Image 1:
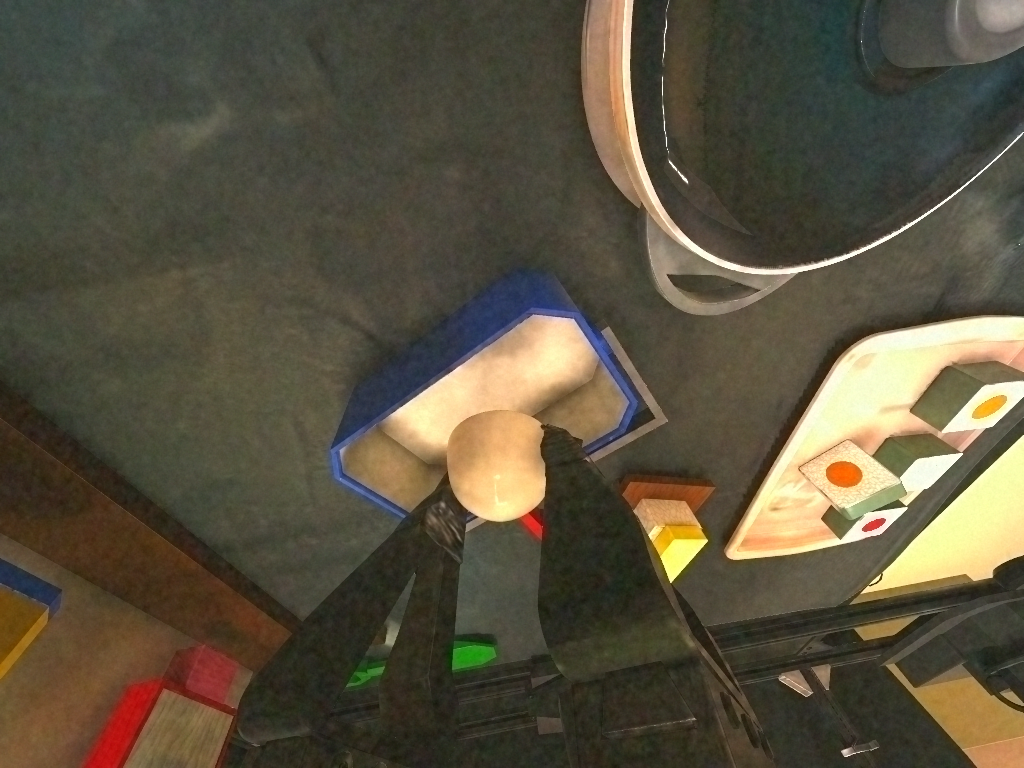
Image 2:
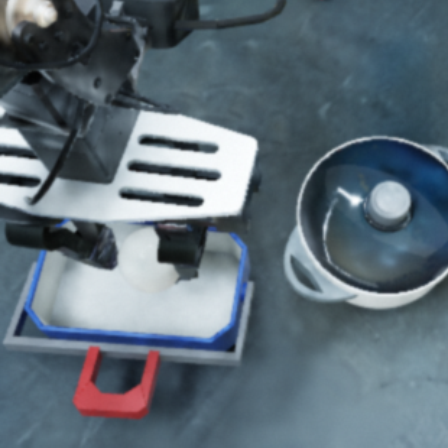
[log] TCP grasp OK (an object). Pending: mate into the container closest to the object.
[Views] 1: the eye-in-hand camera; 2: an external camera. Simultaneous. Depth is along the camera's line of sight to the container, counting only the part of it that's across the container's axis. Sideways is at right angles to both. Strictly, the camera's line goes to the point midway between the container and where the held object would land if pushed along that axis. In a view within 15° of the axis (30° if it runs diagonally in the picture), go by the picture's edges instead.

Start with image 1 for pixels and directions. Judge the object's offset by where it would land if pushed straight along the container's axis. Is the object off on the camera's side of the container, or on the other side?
the camera's side
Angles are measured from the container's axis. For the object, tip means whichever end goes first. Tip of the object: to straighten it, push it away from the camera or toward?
Away
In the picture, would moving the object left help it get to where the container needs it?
Yes
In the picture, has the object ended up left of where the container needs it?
No
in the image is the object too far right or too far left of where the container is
too far right
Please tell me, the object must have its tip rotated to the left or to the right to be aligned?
To the left.
